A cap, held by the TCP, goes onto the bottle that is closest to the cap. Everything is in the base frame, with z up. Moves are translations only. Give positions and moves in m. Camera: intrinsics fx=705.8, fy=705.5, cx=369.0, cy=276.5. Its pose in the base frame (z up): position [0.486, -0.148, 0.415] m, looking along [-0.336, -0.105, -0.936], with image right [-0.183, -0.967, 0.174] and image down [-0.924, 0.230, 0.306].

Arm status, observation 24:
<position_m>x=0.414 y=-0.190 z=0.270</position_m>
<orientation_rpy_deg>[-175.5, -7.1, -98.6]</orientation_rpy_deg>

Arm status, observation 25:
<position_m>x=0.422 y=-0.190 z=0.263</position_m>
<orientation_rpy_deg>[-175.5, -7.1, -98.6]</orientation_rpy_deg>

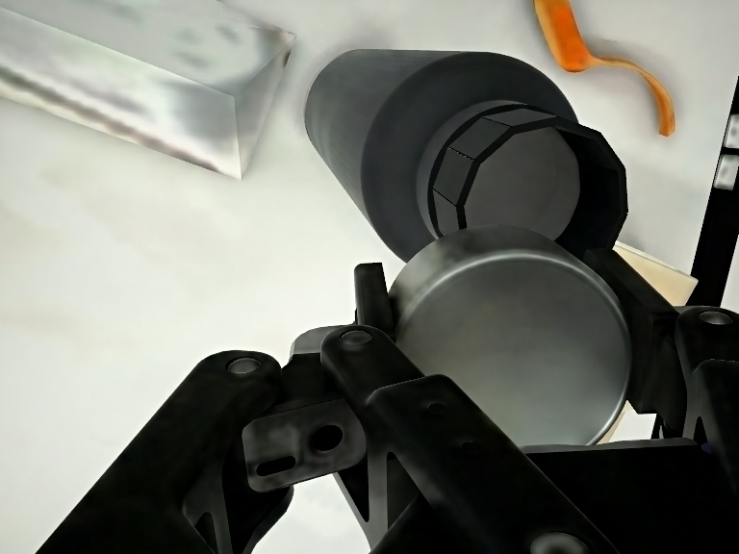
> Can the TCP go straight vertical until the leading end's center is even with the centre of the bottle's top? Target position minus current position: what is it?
x=0.000 y=0.000 z=-0.014
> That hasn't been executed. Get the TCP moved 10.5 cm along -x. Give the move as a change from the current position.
x=-0.105 y=0.000 z=0.000
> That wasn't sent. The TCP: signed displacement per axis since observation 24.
x=0.008 y=0.000 z=-0.007
